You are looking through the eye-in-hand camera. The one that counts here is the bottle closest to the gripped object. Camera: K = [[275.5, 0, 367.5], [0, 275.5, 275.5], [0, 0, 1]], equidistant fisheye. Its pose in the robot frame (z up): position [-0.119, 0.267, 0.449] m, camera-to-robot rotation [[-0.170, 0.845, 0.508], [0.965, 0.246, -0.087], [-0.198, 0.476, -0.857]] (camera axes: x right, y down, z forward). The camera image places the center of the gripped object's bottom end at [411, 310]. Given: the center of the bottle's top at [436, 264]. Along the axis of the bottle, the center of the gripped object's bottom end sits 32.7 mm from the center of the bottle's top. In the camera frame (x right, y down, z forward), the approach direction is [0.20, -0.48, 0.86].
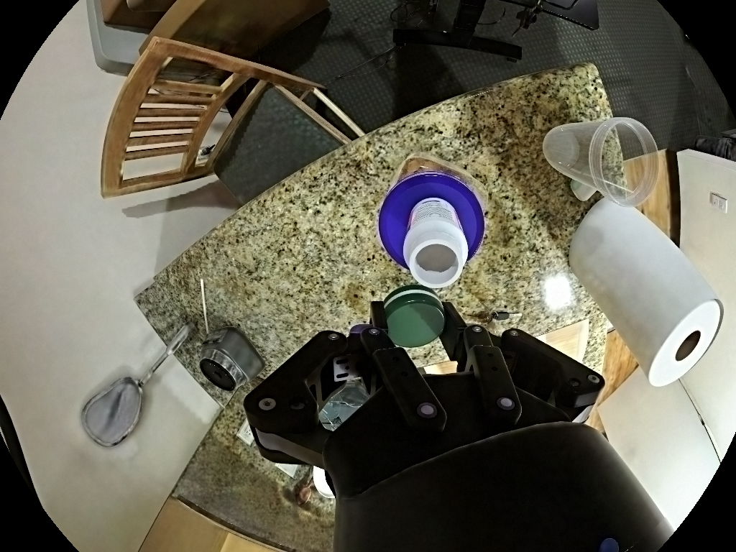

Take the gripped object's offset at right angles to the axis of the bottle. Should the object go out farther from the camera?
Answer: No
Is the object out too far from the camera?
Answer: Yes
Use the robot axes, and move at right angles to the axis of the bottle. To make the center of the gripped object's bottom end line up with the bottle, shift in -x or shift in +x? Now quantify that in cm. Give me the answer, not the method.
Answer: 1.91 cm -x
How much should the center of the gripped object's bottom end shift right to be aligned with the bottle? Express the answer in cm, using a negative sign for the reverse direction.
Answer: 1.51
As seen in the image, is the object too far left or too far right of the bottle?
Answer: Too far left
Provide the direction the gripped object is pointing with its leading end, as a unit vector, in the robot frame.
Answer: [-0.01, -0.20, -0.98]
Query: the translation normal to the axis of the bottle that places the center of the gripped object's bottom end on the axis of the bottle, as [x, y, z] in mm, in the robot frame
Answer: [-19.1, 10.8, 0.0]
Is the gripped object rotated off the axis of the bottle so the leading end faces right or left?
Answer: Left
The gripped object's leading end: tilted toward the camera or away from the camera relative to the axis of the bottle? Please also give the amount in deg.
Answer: 3.6° toward
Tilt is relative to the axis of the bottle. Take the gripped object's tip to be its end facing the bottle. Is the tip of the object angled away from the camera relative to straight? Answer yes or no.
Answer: no
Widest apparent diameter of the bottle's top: 54 px
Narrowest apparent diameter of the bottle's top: 49 px
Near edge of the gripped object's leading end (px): [412, 284]
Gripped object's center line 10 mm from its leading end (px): [413, 320]
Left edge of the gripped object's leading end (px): [380, 312]
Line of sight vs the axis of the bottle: 26.1°
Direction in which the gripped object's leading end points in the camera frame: [0.00, -0.53, 0.85]
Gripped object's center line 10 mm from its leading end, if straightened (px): [410, 320]
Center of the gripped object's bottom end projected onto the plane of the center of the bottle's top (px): [414, 283]
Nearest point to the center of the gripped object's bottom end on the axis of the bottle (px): [437, 289]
